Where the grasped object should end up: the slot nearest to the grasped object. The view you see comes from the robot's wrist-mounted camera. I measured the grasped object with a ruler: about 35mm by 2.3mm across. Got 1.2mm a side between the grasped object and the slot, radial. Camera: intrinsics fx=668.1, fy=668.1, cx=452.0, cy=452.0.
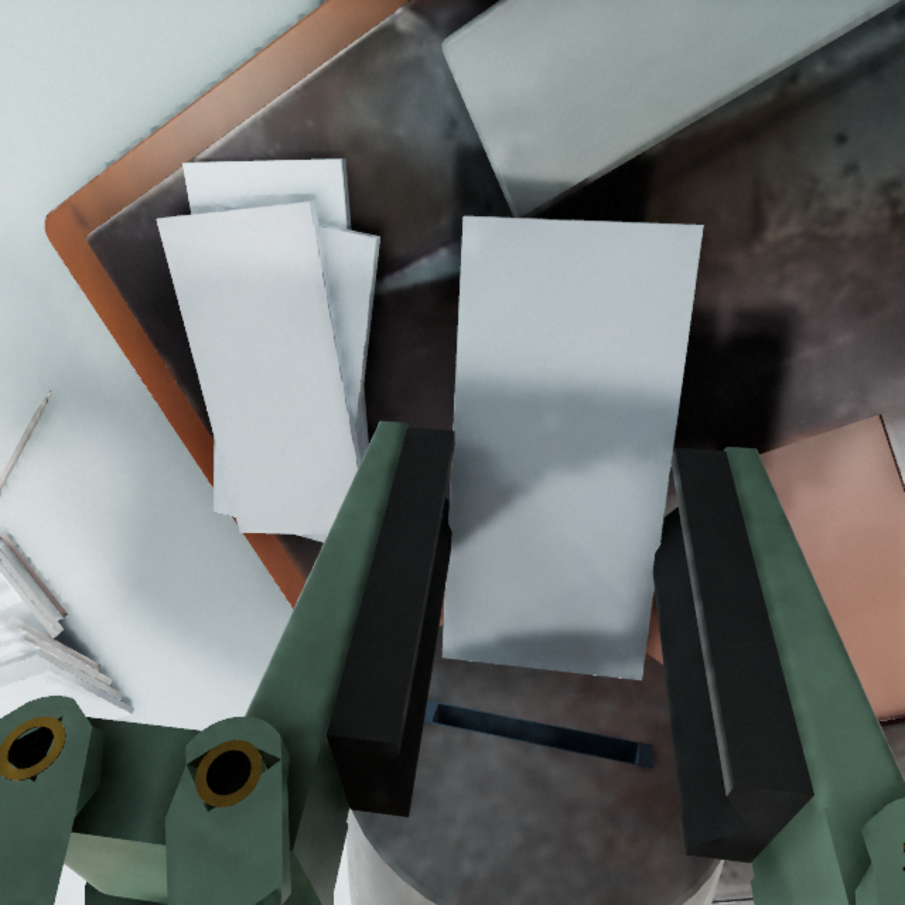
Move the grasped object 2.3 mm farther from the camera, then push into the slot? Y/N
No. That move goes the wrong way. Tilt the grasped object's rear end 10° closer to the camera, pivoting on its leading end. Turn it 6° clockwise, as seen from its rear end. Shift the grasped object 2.3 mm closer to the camera. Then slide it straight in.

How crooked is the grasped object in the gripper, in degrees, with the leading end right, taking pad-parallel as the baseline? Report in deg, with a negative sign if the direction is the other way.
0

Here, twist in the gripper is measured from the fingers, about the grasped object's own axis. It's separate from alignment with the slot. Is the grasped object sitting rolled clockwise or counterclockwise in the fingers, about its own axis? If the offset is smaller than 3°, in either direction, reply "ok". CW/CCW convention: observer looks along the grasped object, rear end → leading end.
ok

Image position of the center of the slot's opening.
x=533, y=732

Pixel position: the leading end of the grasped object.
x=540, y=665

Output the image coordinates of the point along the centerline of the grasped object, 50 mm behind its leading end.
x=565, y=386

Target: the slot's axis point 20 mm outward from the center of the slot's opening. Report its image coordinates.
x=542, y=646

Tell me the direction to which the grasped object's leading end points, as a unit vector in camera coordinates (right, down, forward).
[-0.05, 0.97, 0.26]

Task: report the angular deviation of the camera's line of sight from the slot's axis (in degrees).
43°

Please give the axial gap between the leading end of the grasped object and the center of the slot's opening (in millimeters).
13.7 mm

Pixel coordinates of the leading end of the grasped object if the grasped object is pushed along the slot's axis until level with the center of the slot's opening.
x=534, y=722

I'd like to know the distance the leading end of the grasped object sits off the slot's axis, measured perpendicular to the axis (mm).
2.3 mm
